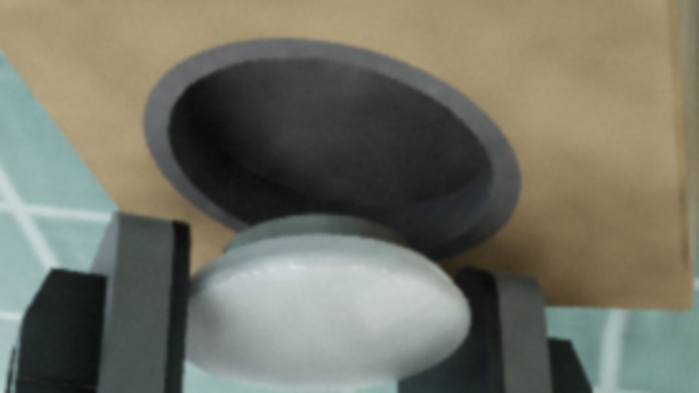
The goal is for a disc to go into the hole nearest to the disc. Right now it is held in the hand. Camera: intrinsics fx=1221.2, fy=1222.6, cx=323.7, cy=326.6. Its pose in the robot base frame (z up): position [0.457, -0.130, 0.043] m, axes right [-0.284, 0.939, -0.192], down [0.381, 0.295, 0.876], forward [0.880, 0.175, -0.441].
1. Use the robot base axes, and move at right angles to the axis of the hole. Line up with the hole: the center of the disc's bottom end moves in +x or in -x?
-x
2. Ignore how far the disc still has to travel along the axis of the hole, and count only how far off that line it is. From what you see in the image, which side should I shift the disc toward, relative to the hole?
The left
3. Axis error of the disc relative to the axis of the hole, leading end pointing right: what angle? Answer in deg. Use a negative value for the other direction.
-12
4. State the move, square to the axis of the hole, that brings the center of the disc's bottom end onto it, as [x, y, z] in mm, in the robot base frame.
[-5.6, -1.9, 0.0]
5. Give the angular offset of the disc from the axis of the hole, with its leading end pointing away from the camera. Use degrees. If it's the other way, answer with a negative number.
0
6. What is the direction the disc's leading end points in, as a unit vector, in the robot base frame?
[0.03, -0.21, -0.98]
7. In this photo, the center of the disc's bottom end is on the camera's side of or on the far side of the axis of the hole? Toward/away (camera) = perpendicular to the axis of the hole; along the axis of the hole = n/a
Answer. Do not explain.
far side
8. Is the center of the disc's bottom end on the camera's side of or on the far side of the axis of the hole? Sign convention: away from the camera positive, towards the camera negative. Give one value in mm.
6
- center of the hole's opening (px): [329, 167]
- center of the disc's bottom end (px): [316, 263]
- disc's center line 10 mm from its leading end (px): [318, 355]
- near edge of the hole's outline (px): [352, 65]
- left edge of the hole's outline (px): [167, 129]
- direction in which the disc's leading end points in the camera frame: [-0.02, -0.91, 0.42]
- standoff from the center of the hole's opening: 8 mm
